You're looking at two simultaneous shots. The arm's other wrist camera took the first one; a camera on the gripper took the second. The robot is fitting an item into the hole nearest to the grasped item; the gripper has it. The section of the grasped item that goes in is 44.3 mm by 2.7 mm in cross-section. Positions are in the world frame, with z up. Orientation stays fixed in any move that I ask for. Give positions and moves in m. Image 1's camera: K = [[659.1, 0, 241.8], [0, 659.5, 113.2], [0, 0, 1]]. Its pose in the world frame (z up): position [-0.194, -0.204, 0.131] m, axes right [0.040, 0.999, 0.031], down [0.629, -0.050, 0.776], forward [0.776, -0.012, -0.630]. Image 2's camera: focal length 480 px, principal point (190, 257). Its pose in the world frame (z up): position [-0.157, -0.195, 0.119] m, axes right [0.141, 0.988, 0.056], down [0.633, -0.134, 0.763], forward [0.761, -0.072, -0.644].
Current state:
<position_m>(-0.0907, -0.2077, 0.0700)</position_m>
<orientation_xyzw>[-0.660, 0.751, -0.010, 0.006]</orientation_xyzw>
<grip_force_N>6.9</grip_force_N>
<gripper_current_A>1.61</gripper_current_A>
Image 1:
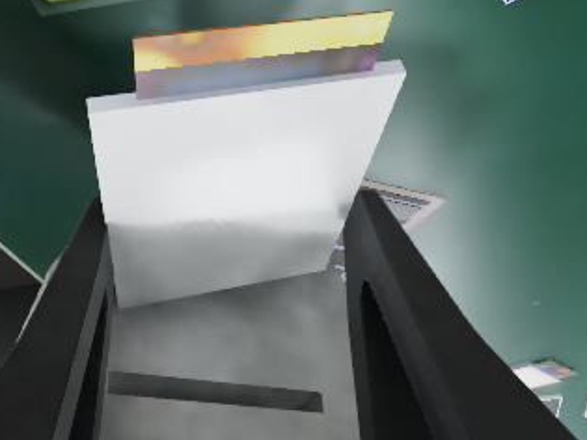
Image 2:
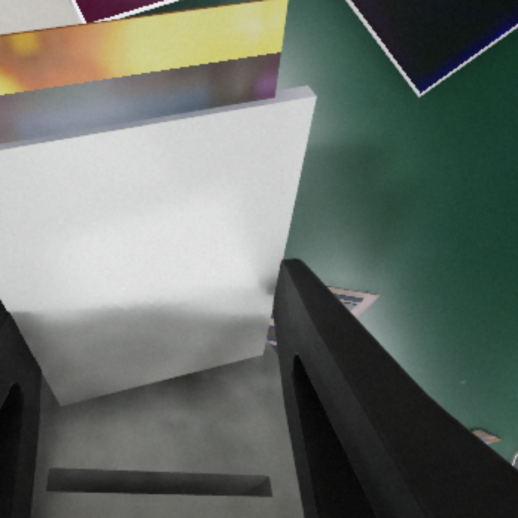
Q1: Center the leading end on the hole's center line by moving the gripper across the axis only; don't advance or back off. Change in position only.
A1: (0.0008, 0.0018, 0.0199)
